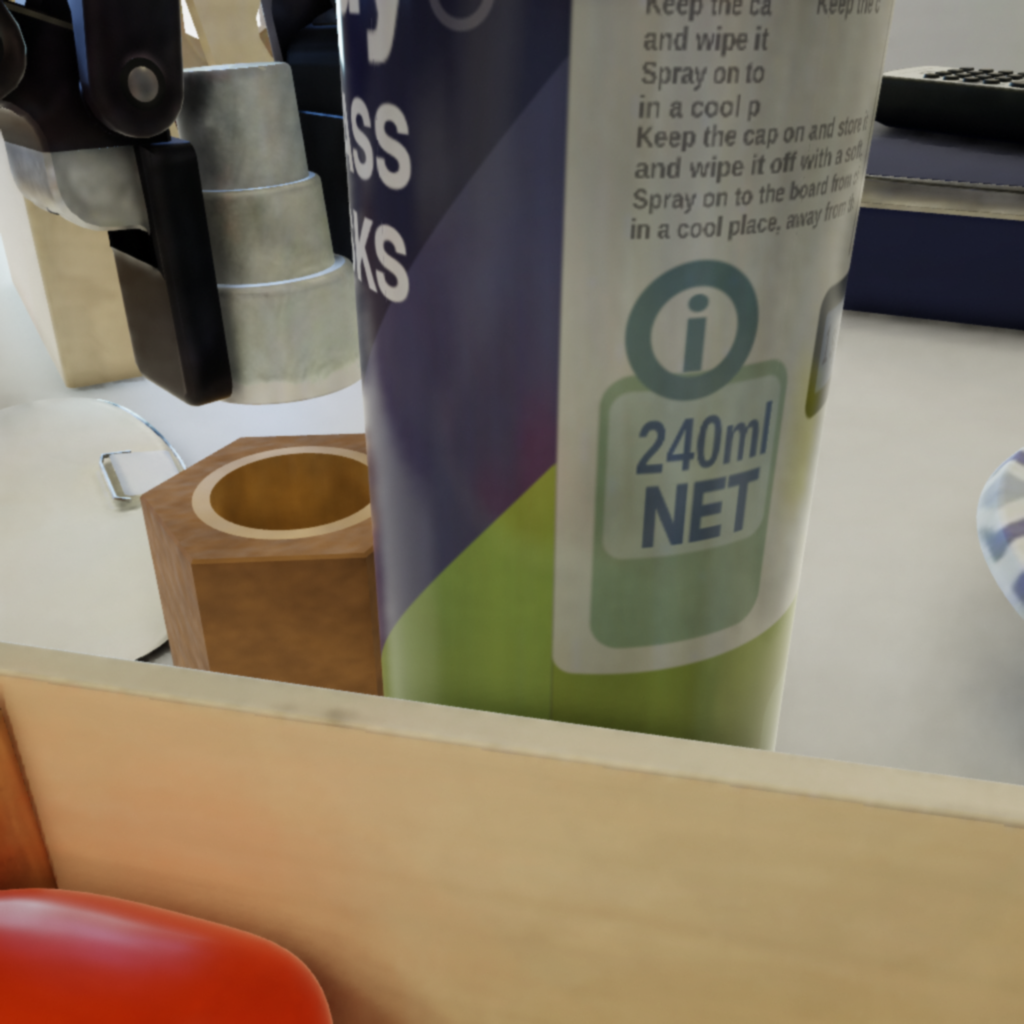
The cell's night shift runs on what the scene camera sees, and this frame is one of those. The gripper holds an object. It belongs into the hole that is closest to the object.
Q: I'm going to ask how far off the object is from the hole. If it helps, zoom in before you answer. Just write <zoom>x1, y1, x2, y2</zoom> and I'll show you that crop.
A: <zoom>0, 0, 620, 620</zoom>
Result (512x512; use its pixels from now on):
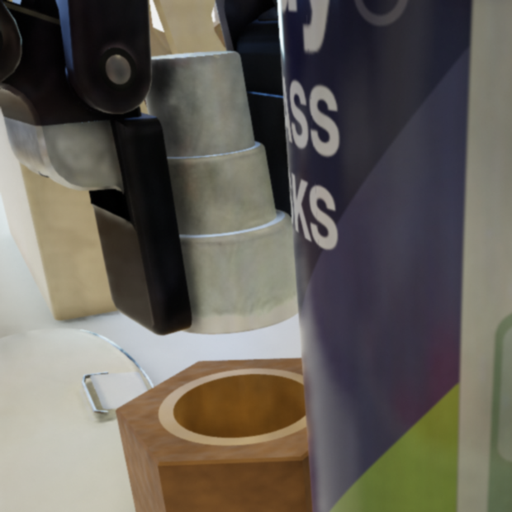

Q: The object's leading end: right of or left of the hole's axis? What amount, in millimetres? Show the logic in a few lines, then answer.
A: Lower end at [235, 310], hole at [244, 403]
Gap along the axis ≈ 20.8 mm
Pushed straight in, it lands at [246, 404]
Its miss has a component of 2.2 px right
Scale that way ≈ 4.84 px/mm
Offset = 2.2 / 4.84 = 0.5 mm
So: Right, 0.5 mm

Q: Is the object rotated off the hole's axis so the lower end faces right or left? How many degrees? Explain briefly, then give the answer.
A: Lower end at [235, 310]
30 mm back along its center line: [210, 154]
If it were straight, that would be at [217, 155]
The difference has a component of 7.2 px left
At about 5.61 px/mm, that's 7.2 / 5.61 = 1.3 mm
Its top leans asin(1.3 / 30) = 2° that way, so its lower end points right
So: Right, 2°

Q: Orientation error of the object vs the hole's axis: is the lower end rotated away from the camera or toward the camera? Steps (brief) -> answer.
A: Lower end at [235, 310]
30 mm back along its center line: [210, 154]
If it were straight, that would be at [217, 155]
The difference has a component of 1.6 px away from the camera
At about 1.08 px/mm, that's 1.6 / 1.08 = 1.5 mm
Its top leans asin(1.5 / 30) = 3° that way, so its lower end points toward the camera
So: Toward

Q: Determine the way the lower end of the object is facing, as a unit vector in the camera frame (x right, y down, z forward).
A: [0.06, 0.89, 0.45]

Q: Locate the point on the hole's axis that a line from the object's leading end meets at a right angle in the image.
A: [233, 310]
